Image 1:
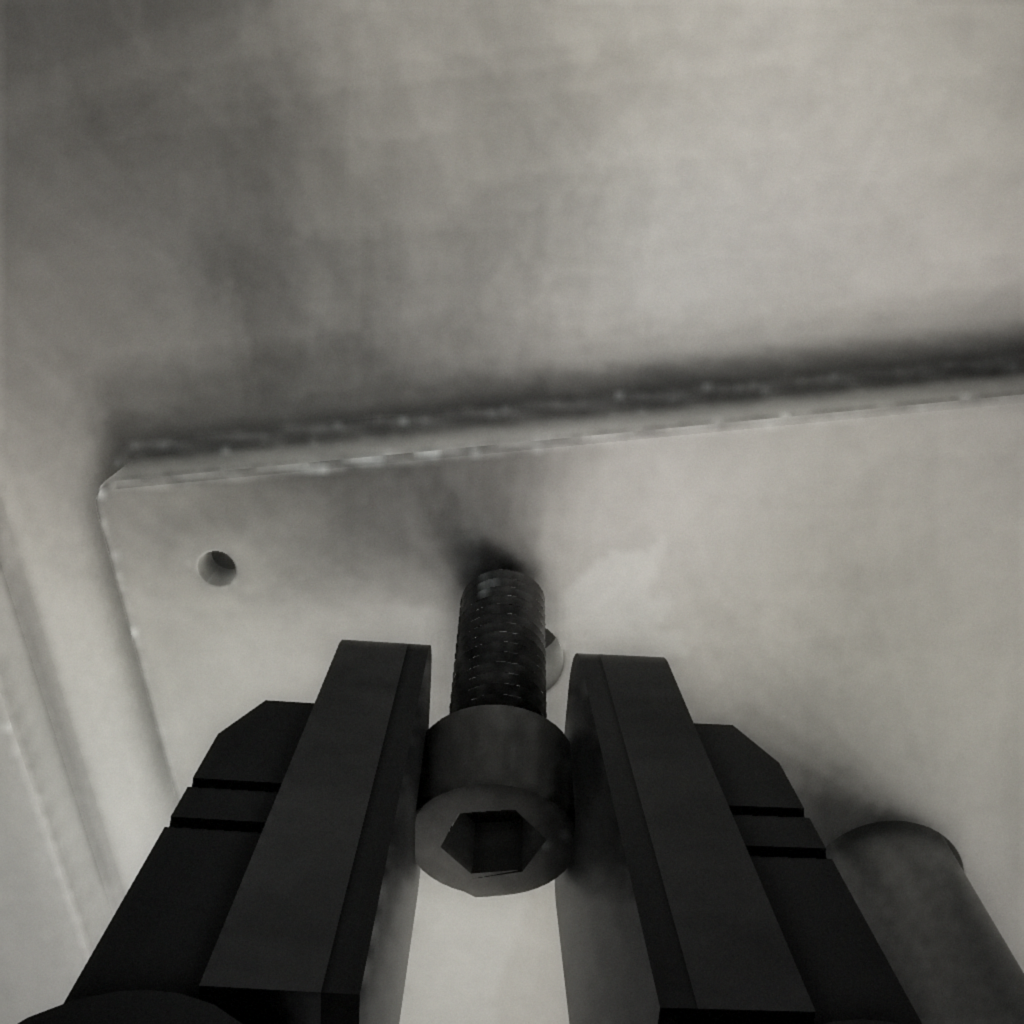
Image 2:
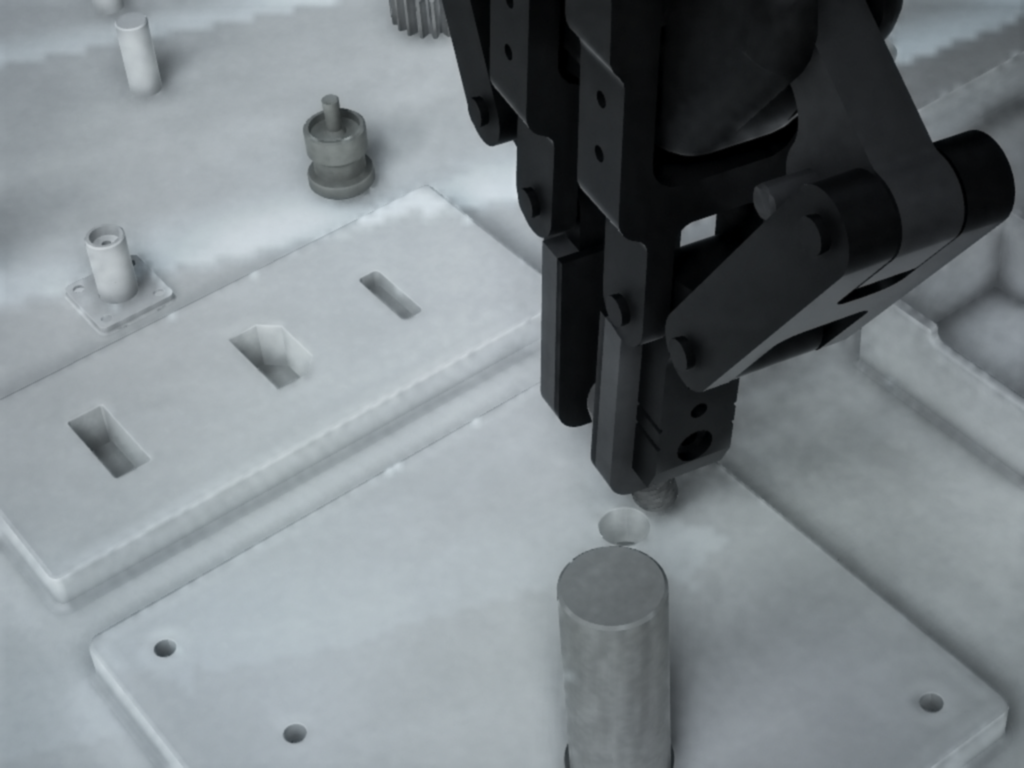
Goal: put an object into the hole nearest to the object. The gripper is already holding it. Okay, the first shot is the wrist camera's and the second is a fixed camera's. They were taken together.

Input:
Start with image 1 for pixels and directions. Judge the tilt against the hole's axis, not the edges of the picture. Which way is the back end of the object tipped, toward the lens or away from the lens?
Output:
Away from the lens
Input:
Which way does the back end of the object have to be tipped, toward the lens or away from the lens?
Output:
Toward the lens
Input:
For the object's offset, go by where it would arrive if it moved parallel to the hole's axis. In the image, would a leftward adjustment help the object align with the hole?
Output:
No
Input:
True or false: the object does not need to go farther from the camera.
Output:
False
